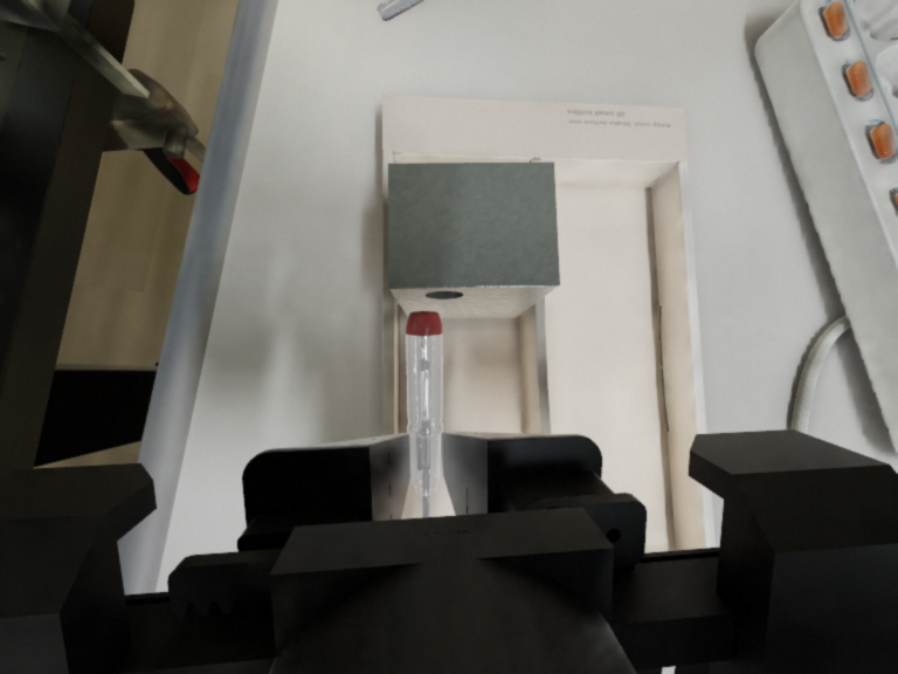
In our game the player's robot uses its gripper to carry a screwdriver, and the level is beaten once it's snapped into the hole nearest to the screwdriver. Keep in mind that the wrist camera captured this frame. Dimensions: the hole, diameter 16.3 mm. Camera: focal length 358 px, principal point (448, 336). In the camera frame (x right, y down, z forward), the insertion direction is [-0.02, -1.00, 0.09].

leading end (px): (423, 312)
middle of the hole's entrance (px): (444, 295)
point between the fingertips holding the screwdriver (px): (428, 440)
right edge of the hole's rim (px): (463, 295)
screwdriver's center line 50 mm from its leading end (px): (425, 429)
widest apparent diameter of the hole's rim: 38 px
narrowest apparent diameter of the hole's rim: 8 px
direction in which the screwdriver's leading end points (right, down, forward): [0.00, -0.99, -0.14]
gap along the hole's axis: 8 mm
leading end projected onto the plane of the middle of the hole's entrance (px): (423, 292)
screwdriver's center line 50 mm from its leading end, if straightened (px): (425, 437)

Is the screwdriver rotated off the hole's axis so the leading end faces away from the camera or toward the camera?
toward

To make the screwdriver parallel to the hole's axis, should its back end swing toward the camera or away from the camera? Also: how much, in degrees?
toward, 13°

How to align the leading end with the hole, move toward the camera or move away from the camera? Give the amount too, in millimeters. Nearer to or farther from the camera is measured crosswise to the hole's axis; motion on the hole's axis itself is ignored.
Unclear from this view: probably between 1 mm away and 11 mm away. A closer look or another angle would help.
